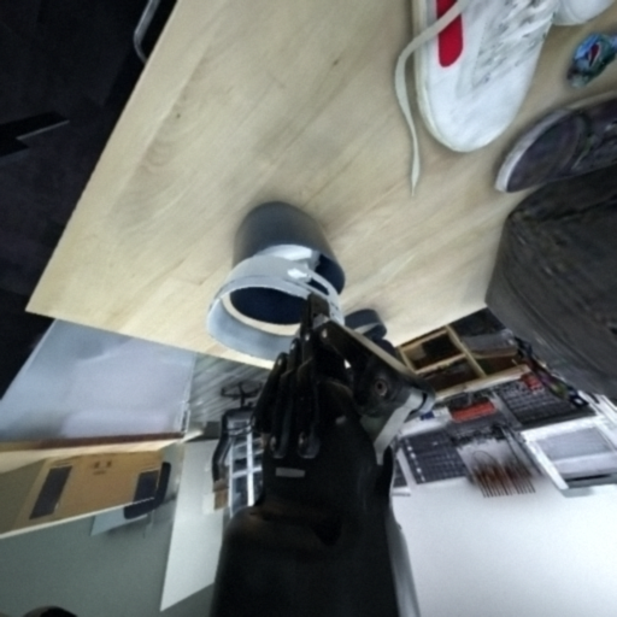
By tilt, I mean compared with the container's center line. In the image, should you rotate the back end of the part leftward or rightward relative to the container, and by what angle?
Rightward, 13°

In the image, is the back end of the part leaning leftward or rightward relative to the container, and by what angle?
Leftward, 13°

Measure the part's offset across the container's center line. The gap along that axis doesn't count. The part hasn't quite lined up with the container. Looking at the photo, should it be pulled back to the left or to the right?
It should be pulled back to the right.

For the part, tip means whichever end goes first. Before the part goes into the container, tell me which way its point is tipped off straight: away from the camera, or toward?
Away
